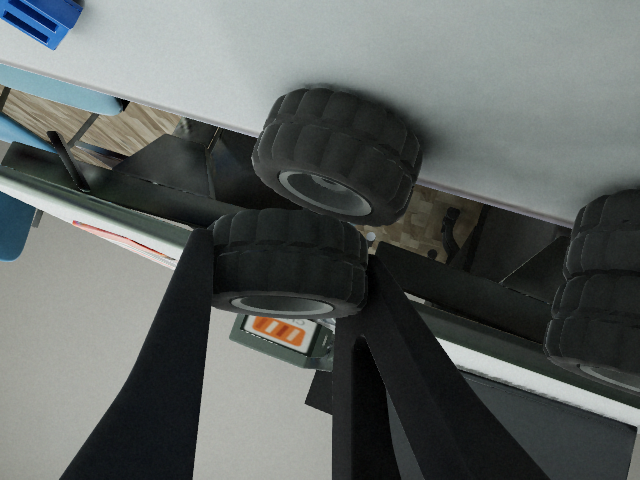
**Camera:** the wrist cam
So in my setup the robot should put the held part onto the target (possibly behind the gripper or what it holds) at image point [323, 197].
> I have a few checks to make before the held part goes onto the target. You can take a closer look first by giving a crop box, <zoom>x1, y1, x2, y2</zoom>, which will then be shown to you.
<zoom>180, 100, 480, 400</zoom>
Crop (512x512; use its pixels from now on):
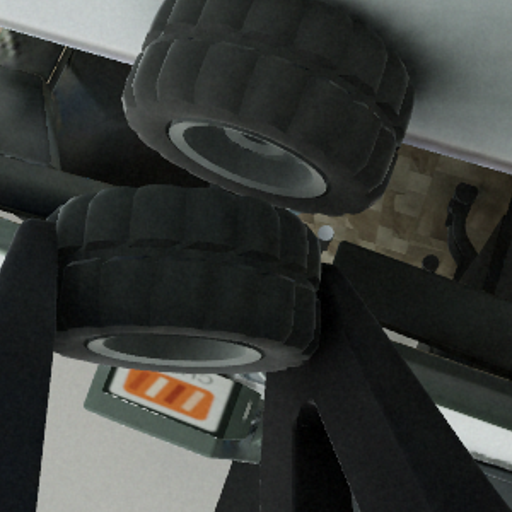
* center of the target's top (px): (245, 165)
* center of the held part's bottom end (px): (183, 230)
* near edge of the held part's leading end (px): (192, 179)
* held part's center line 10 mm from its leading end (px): (177, 318)
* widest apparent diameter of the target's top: 269 px
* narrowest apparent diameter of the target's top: 79 px
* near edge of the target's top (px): (265, 123)
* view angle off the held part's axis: 72°
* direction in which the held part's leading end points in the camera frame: [0.05, -0.95, 0.31]
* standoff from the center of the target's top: 8.5 mm
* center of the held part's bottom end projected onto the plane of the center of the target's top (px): (210, 161)
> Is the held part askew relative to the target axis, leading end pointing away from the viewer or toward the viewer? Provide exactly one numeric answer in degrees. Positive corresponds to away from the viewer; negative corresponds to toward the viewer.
8
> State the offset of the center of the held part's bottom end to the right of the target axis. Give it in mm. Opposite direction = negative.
-3.8
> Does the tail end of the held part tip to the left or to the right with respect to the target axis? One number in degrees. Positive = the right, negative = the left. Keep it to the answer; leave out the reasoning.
17
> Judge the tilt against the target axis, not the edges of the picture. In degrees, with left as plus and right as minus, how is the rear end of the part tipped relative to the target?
-17°
